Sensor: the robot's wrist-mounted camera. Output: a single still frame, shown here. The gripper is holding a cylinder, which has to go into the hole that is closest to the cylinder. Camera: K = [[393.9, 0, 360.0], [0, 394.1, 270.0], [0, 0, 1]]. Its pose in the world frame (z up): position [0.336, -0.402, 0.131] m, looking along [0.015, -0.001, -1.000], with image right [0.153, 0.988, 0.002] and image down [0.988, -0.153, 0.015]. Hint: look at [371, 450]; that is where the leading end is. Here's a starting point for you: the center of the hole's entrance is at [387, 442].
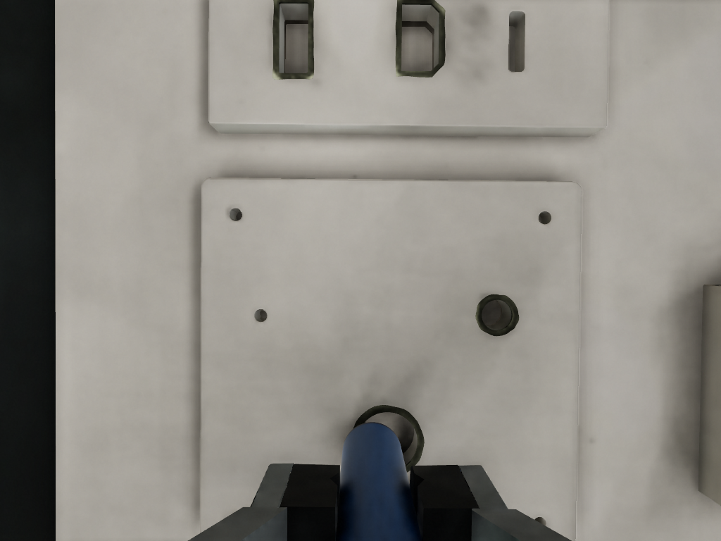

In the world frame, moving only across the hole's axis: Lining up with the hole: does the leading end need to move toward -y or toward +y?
+y
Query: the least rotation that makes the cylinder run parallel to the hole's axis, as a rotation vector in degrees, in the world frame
[0, 1, 0]
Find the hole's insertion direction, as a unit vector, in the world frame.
[0.00, 0.00, -1.00]
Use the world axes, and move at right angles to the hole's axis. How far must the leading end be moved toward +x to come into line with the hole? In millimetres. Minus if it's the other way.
2.1
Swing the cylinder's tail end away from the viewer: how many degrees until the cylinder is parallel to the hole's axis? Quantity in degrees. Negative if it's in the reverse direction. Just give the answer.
0.5
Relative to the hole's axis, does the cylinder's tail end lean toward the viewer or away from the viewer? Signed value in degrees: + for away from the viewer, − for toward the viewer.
-0.5
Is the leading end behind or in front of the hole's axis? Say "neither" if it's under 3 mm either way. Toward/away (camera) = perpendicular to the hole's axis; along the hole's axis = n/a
neither
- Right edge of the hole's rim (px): [417, 439]
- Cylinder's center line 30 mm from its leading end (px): [376, 520]
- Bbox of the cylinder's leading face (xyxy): [342, 421, 401, 479]
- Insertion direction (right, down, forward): [0.00, -0.01, 1.00]
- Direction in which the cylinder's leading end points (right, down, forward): [0.00, -0.01, 1.00]
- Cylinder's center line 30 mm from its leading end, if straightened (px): [376, 522]
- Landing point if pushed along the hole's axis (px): [371, 437]
